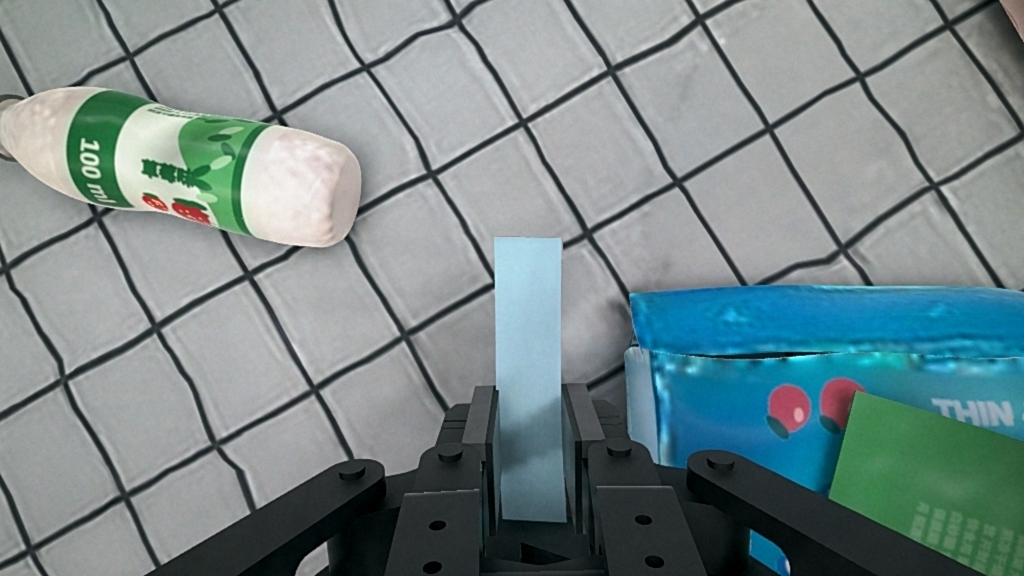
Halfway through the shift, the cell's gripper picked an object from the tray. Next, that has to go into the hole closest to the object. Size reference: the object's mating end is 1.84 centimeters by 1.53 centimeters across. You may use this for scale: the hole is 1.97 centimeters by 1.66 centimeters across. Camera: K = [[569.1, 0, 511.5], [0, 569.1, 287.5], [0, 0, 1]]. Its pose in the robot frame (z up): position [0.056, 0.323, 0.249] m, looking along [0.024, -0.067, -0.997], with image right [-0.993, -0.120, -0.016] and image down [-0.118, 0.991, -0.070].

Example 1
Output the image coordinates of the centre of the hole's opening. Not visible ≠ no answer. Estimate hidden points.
(535, 500)
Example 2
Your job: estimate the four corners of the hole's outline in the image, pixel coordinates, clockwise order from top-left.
(502, 486), (566, 484), (571, 516), (500, 518)
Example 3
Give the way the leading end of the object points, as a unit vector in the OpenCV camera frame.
[0.03, 0.98, 0.20]
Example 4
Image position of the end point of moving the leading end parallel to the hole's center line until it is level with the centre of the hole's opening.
(535, 508)
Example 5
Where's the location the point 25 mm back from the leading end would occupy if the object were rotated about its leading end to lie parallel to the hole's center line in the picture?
(532, 420)
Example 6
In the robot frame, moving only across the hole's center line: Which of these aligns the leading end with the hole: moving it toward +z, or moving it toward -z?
-z
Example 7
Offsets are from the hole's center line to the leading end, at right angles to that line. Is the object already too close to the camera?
Yes
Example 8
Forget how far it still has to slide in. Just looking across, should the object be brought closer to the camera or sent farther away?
farther away
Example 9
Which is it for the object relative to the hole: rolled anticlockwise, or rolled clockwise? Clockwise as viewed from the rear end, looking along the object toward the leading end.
clockwise
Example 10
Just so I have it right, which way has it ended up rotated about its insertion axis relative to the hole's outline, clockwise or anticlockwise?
Clockwise
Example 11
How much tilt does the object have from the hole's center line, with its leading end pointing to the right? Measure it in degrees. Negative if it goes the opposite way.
-1
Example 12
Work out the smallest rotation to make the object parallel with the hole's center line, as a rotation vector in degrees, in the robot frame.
[1, 0, 1]
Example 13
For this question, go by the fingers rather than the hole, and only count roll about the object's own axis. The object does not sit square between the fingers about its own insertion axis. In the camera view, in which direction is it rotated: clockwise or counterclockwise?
Clockwise
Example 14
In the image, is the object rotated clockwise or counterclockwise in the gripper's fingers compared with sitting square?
clockwise
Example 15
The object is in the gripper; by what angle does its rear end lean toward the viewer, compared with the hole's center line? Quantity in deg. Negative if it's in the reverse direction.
1
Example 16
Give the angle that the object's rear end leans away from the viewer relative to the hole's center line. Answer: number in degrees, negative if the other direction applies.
-1
